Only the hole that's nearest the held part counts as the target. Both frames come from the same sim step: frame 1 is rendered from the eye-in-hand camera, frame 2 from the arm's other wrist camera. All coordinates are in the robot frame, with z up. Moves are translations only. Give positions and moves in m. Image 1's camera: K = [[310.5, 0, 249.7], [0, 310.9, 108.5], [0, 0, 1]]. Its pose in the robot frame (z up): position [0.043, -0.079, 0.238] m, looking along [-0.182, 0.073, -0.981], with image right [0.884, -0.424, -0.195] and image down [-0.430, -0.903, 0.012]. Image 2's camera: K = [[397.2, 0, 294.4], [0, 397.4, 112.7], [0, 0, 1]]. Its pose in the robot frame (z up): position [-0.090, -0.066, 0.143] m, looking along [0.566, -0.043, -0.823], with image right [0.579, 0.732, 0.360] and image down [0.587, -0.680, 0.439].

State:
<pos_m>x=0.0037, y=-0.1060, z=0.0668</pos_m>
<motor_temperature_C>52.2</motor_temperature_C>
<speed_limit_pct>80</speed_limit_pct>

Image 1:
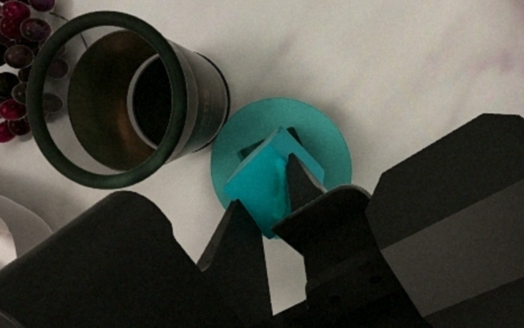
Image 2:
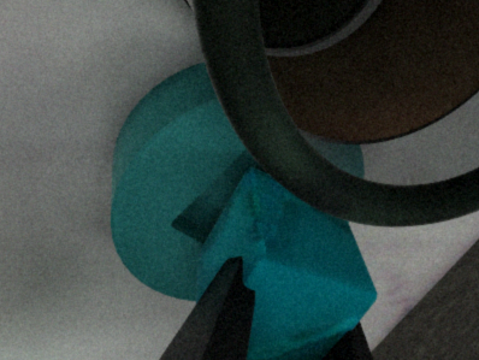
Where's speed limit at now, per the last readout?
80%
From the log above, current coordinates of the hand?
x=0.0037, y=-0.1060, z=0.0668
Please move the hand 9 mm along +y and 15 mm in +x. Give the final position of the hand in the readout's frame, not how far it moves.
x=0.0187, y=-0.0970, z=0.0668
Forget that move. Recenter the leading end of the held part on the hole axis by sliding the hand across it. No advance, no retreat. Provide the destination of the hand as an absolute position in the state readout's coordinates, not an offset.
x=-0.0006, y=-0.1072, z=0.0668
